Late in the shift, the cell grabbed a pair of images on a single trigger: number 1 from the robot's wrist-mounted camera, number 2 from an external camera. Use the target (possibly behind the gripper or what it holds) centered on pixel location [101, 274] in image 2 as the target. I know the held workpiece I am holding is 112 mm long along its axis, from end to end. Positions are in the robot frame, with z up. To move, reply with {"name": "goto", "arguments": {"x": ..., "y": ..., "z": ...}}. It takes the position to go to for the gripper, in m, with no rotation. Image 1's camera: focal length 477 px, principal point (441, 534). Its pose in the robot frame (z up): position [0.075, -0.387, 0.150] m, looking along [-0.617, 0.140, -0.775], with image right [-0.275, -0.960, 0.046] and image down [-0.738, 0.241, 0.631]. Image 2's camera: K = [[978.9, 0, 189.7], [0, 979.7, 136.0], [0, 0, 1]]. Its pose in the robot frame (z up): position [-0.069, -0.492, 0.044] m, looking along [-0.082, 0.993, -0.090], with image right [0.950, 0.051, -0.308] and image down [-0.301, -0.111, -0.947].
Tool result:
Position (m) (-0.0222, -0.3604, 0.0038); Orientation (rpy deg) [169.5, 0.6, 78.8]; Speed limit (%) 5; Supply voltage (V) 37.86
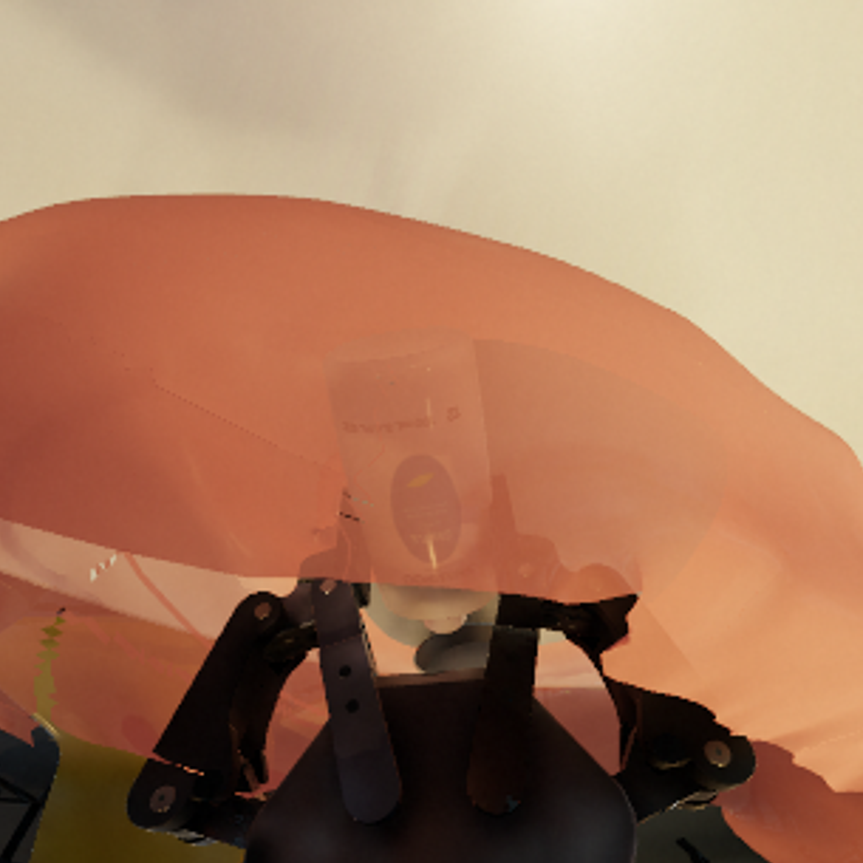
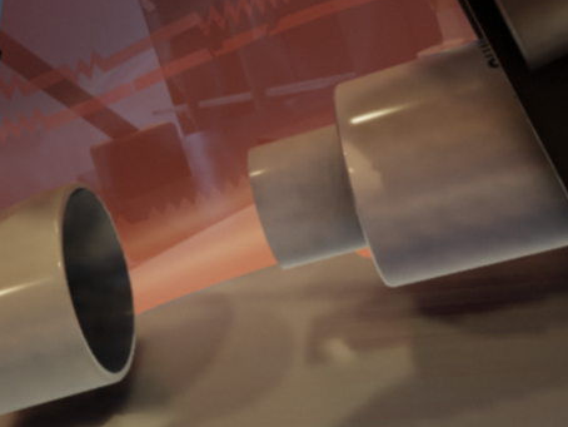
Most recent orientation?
[169.5, 0.6, 78.8]
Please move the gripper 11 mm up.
{"name": "goto", "arguments": {"x": -0.0222, "y": -0.3604, "z": 0.0148}}
